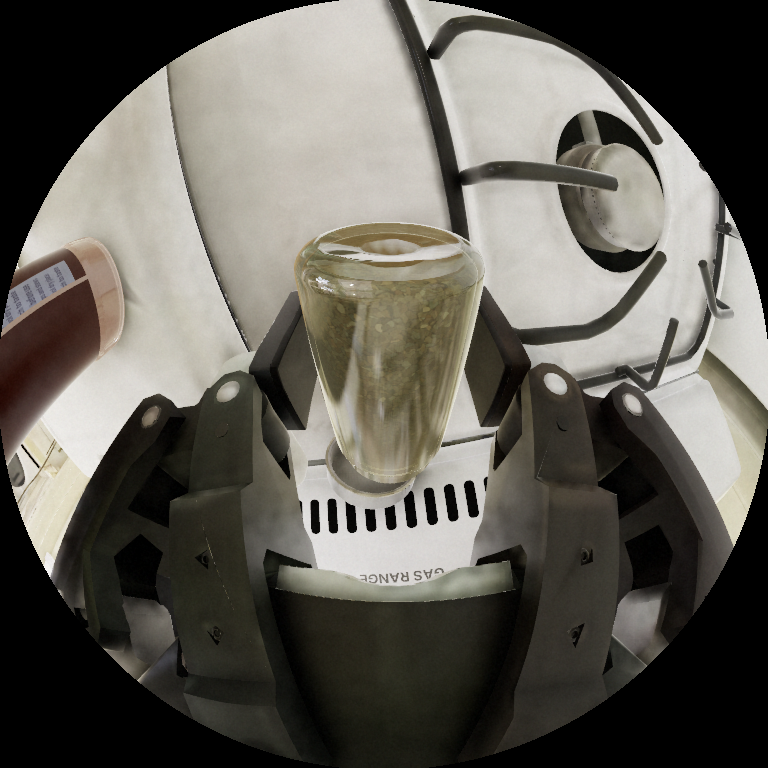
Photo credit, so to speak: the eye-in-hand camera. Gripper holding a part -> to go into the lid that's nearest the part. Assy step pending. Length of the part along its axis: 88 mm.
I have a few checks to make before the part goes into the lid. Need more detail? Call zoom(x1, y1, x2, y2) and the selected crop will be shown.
zoom(160, 180, 630, 650)
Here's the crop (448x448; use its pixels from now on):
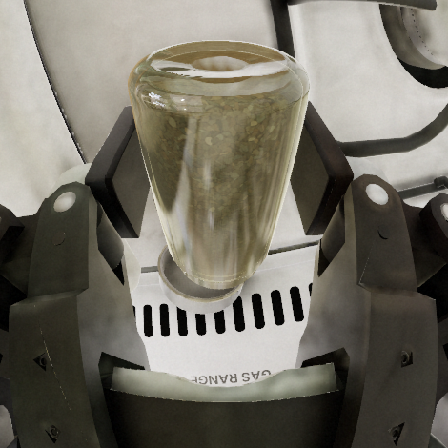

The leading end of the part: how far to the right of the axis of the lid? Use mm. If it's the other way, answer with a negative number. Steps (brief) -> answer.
Leading end at x=218, y=250, lid at x=203, y=263
Gap along the axis ≈ 11.0 mm
Pushed straight in, it lands at x=216, y=264
Its miss has a component of 12.5 px to the right
Scale that way ≈ 1.98 px/mm
Offset = 12.5 / 1.98 = 6.3 mm
Final answer: 6.3

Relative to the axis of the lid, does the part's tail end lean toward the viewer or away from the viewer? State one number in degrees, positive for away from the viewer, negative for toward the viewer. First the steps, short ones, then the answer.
If it were straight, the part would be seen about 42° from end-on
It's seen about 30° from end-on
Its tail end leans 42 - 30 = 12° toward the viewer, so its leading end points away from the viewer
Final answer: -12

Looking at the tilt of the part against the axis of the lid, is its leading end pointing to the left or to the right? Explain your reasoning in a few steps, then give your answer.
Leading end at x=218, y=250
50 mm back along its center line: x=219, y=171
If it were straight, that would be at x=237, y=156
The difference has a component of 15.5 px to the left
At about 2.94 px/mm, that's 15.5 / 2.94 = 5.3 mm
Its tail end leans asin(5.3 / 50) = 6° that way, so its leading end points to the right
Final answer: Right

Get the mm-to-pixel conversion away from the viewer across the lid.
1.5

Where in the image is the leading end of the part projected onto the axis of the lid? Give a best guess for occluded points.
x=205, y=249
